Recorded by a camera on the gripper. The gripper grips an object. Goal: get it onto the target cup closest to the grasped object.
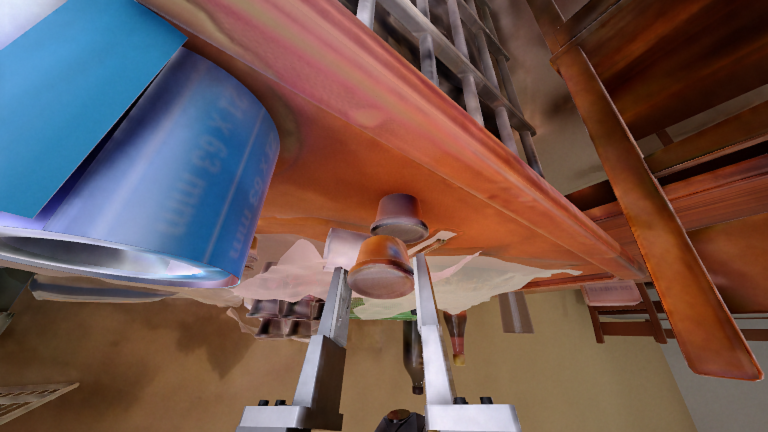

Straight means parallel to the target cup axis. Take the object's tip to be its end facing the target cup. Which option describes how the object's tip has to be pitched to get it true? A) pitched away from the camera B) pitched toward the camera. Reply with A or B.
B

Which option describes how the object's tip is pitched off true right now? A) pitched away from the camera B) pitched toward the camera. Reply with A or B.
A

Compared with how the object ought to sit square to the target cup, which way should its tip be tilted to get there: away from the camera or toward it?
Toward it

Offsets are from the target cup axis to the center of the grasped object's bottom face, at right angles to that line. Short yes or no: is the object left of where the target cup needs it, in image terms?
Yes

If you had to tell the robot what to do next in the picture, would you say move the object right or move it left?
I'd say move it right.

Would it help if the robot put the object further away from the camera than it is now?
Yes

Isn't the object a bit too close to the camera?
Yes
